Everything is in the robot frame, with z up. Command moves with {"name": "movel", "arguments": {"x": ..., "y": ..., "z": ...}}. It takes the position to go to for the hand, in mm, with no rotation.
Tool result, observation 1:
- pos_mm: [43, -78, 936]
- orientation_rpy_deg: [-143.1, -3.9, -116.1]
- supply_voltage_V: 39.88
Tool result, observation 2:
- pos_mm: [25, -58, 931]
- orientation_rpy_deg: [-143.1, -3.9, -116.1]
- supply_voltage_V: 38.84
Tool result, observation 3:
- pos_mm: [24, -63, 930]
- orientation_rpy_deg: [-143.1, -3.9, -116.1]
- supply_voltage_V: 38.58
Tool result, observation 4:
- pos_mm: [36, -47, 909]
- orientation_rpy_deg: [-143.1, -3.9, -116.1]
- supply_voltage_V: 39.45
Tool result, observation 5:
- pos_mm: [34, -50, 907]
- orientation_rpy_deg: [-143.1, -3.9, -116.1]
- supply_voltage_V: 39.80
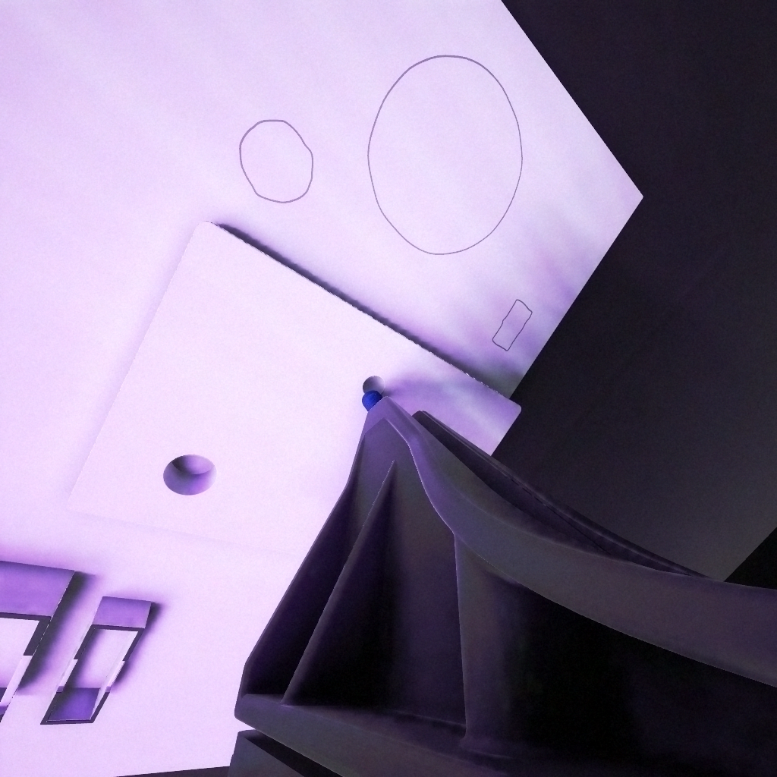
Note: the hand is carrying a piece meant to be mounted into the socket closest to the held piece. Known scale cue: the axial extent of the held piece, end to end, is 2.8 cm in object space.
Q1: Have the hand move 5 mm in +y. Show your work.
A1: Now at [34, -50, 907]
Move by [0, 5, 0]
x: 34 + 0 = 34
y: -50 + 5 = -45
z: 907 + 0 = 907
=> {"name": "movel", "arguments": {"x": 34, "y": -45, "z": 907}}
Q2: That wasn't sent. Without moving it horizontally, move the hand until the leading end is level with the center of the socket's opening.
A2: {"name": "movel", "arguments": {"x": 34, "y": -50, "z": 904}}
